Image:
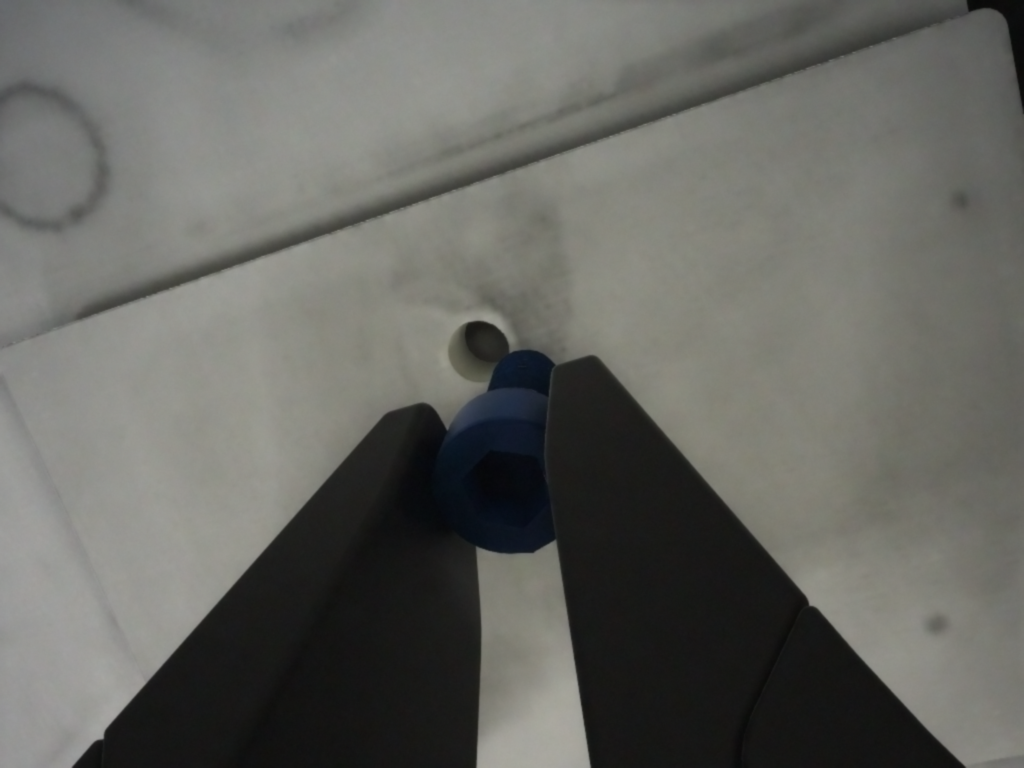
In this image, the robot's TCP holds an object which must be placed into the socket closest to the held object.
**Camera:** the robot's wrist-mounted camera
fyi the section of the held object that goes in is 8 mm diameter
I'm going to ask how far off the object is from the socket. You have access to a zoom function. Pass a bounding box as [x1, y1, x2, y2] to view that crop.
[410, 290, 690, 570]
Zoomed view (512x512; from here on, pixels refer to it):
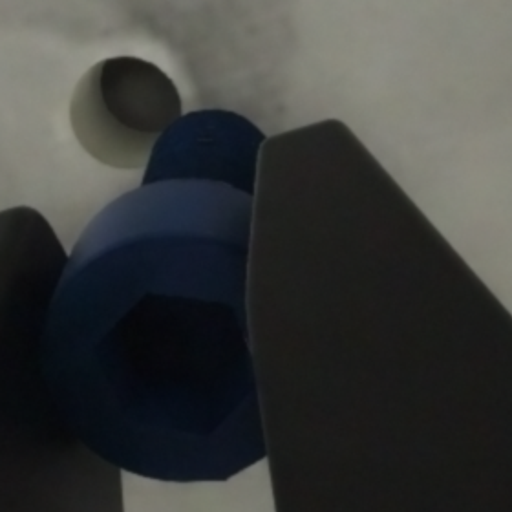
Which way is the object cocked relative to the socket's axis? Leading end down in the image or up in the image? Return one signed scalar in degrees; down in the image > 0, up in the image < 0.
-5
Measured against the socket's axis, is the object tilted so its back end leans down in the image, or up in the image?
down
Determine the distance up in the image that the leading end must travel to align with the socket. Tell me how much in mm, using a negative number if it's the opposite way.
-0.5
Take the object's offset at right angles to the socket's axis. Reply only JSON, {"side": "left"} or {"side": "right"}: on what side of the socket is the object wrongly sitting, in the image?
{"side": "right"}
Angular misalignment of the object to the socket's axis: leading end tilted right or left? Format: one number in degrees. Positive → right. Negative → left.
-2
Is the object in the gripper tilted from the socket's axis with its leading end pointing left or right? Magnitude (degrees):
left, 2 deg
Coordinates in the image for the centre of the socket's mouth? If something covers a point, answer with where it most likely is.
[125, 112]
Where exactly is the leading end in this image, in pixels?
[212, 167]
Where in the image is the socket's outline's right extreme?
[181, 114]
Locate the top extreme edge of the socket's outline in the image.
[125, 56]
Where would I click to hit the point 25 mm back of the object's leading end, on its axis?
[182, 336]
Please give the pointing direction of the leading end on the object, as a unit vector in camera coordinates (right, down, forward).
[0.08, -0.32, 0.94]
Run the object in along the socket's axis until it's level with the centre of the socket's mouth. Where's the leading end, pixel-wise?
[237, 109]
